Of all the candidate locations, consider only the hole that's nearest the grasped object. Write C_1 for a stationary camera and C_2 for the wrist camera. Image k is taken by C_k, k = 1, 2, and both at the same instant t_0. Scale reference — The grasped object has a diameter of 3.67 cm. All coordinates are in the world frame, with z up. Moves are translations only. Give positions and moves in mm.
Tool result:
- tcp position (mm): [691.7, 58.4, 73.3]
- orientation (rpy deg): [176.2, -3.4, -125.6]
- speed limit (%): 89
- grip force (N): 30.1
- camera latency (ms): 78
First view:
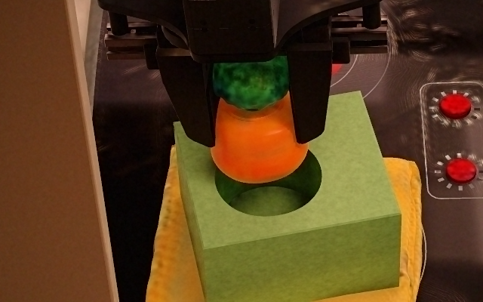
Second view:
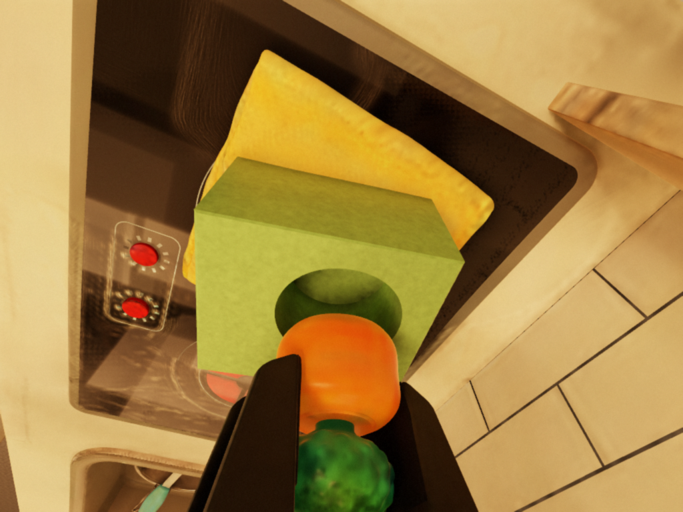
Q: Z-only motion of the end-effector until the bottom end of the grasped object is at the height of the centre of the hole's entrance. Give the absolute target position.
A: [691.7, 58.4, 70.1]

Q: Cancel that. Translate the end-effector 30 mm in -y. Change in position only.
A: [0.0, -30.0, 0.0]
